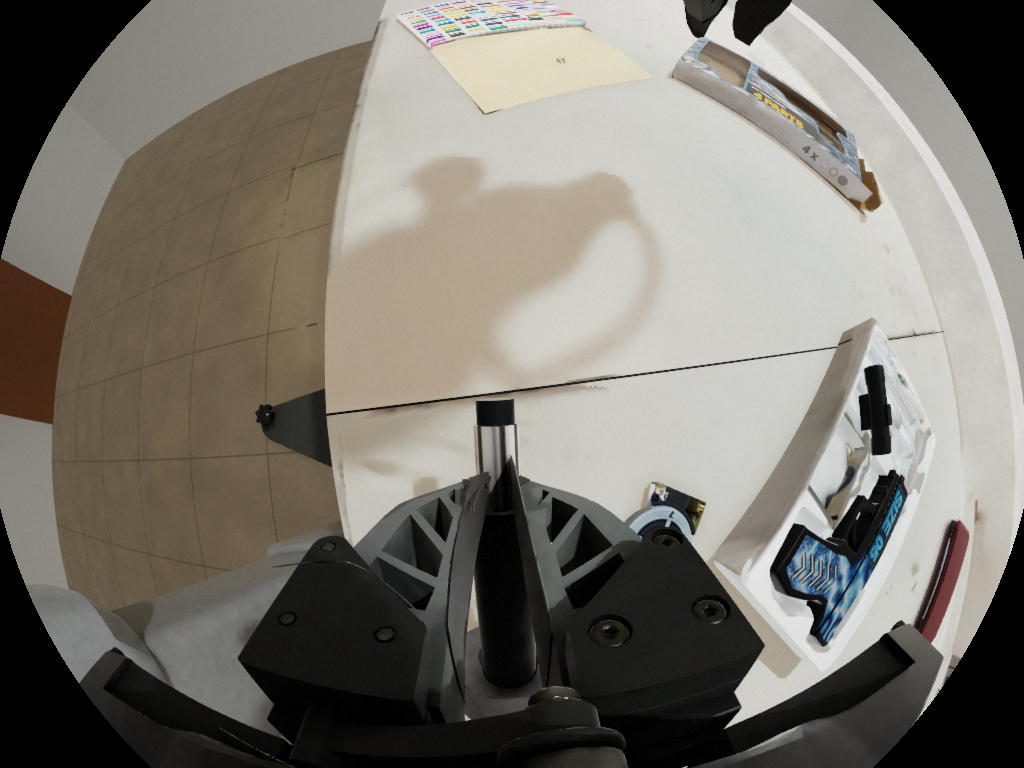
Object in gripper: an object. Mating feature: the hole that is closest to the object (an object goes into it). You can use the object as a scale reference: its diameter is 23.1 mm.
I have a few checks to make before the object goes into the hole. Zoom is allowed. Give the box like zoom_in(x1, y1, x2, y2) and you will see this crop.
zoom_in(380, 488, 660, 768)
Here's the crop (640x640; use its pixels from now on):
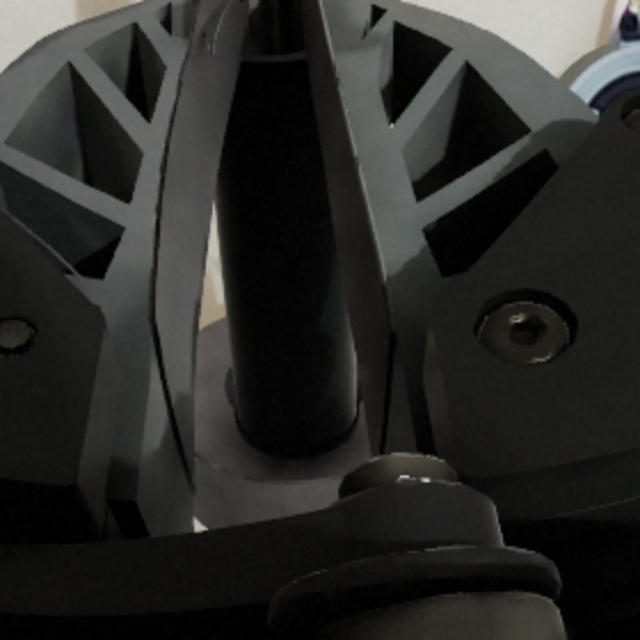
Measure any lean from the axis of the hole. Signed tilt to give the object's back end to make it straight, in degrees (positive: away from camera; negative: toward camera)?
-2°
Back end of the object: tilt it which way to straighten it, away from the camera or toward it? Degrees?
Toward the camera, 2°
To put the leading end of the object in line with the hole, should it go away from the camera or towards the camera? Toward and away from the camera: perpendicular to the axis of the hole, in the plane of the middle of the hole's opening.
away
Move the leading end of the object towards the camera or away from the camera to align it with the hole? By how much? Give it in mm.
away, 10.9 mm
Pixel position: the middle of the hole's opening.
[295, 382]
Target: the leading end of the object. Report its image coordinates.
[297, 417]
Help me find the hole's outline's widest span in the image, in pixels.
143 px
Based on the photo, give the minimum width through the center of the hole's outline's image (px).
93 px
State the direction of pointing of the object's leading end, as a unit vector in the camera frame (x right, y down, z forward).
[0.04, 1.00, 0.02]
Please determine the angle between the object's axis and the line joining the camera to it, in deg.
44°
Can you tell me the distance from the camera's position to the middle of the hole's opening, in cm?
18.0 cm
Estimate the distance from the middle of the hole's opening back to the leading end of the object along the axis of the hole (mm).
0.8 mm
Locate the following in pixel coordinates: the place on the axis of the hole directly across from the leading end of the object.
[295, 379]
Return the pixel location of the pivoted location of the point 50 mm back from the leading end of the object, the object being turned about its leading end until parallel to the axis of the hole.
[285, 216]
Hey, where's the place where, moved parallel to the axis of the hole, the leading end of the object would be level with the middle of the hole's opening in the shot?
[297, 420]
